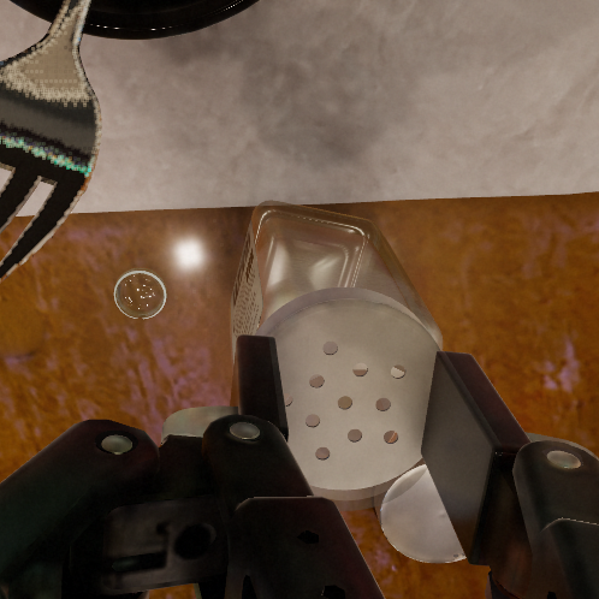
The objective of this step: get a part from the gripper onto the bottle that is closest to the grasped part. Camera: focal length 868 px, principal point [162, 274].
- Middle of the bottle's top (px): [348, 437]
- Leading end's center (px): [339, 381]
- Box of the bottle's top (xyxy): [259, 357, 438, 511]
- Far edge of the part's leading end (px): [364, 467]
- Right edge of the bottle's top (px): [437, 415]
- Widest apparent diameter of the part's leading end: 201 px
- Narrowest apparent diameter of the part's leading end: 183 px
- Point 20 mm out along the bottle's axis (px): [364, 492]
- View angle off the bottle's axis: 32 deg
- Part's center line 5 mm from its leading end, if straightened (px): [343, 393]
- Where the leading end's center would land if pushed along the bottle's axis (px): [337, 374]

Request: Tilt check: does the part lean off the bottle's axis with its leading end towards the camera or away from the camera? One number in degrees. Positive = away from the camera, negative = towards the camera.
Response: 5

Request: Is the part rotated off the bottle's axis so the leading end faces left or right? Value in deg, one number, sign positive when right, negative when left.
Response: -2

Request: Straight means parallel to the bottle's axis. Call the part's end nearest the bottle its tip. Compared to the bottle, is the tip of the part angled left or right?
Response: Left.

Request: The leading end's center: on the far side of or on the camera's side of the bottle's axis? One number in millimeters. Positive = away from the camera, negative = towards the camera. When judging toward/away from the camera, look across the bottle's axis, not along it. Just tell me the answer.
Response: -15.1

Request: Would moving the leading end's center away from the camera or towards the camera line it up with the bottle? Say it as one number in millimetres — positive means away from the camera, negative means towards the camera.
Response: 15.1
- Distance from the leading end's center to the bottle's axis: 15.2 mm
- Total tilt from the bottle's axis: 5 deg
